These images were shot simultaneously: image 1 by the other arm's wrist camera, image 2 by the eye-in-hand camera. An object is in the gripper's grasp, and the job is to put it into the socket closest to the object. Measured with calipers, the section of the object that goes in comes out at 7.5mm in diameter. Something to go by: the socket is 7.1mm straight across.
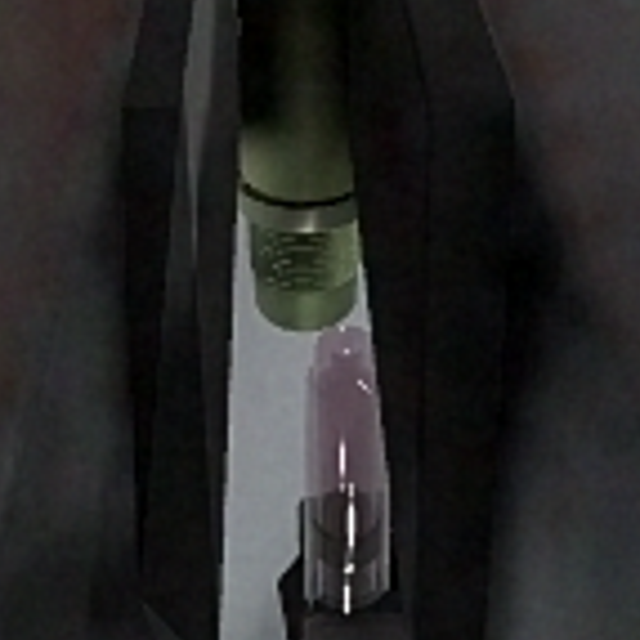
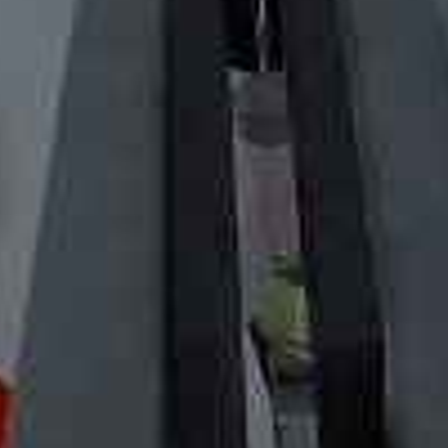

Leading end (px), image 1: [346, 345]
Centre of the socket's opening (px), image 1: [306, 301]
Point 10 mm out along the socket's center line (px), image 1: [308, 397]
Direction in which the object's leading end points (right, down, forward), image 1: [-0.01, -0.91, -0.41]
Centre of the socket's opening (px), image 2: [302, 259]
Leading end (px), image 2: [279, 249]
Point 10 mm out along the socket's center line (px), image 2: [300, 201]
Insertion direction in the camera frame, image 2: [0.06, 0.69, 0.72]
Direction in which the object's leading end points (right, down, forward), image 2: [0.07, 0.69, 0.72]
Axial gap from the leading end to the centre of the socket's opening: 6.7 mm
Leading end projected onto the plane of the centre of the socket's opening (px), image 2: [282, 286]
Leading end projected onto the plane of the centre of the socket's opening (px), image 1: [346, 281]
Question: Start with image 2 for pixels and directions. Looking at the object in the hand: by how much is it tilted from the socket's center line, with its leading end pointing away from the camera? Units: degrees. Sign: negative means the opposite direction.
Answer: 0
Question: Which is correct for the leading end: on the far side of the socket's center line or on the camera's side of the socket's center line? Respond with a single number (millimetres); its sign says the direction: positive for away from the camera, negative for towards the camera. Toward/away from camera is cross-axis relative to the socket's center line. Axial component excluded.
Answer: -3.5
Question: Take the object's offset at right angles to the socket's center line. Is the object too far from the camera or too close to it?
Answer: Too close to the camera, by 3.5 mm.
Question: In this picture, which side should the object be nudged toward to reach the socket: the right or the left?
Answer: It should be nudged toward the right.
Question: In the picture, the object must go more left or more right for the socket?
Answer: More right
